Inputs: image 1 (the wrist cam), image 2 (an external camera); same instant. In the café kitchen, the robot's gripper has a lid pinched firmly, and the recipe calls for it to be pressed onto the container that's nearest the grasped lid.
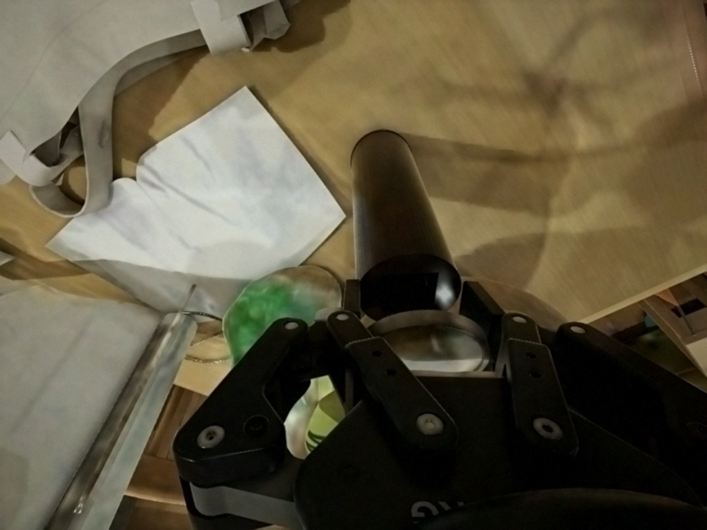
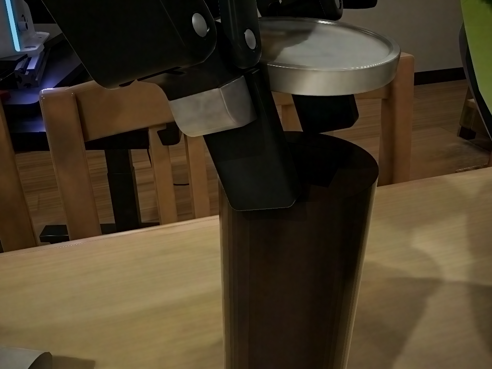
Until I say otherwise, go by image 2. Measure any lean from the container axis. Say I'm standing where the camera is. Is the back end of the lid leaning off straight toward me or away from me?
Toward

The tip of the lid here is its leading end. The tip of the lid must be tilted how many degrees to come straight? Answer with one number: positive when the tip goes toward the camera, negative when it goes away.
+4°

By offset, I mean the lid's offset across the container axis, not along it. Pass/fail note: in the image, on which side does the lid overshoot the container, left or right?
Left

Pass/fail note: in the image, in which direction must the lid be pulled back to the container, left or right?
Right

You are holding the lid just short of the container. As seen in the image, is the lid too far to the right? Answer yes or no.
No

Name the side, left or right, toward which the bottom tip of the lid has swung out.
left

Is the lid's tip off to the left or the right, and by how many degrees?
The left, 3°

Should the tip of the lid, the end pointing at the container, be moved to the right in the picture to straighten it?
Yes
